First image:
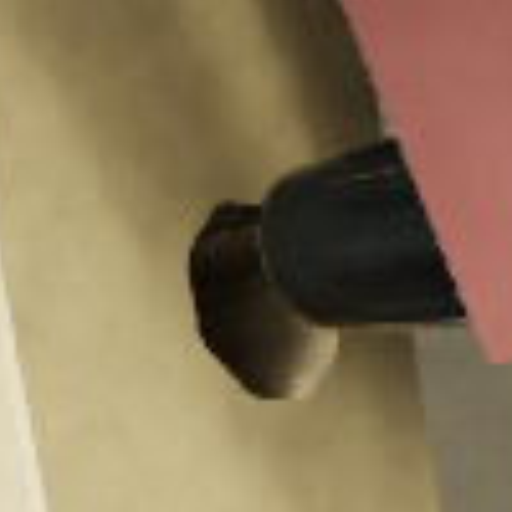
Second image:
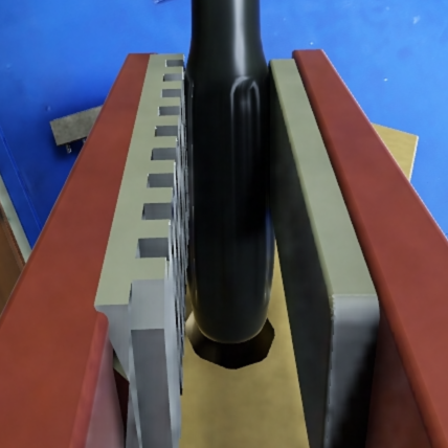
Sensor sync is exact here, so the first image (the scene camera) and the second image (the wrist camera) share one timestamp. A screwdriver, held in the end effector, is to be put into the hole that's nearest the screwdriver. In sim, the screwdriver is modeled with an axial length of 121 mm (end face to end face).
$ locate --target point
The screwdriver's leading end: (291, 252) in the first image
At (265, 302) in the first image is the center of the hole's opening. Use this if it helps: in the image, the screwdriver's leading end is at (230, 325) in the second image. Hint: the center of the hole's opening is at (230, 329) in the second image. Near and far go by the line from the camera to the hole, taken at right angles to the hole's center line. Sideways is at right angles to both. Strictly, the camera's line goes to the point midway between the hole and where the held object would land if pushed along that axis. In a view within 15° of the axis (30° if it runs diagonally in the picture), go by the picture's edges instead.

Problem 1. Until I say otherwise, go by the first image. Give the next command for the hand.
Tilt the screwdriver's rear end 6° up in the image and 8° closer to the camera, pivoting on its leading end. Move the screwdriver 2.5 mm down in the image. Then slide it straight in.
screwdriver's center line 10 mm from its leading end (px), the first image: (424, 233)
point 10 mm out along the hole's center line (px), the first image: (376, 272)
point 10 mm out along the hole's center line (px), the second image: (238, 276)
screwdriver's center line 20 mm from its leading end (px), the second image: (228, 195)
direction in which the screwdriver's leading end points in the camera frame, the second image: [0.01, 0.95, 0.32]
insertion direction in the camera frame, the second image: [-0.12, 0.90, 0.43]
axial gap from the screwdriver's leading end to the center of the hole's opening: 3.6 mm
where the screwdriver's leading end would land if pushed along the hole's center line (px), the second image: (227, 343)
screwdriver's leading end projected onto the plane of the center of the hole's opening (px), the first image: (253, 263)
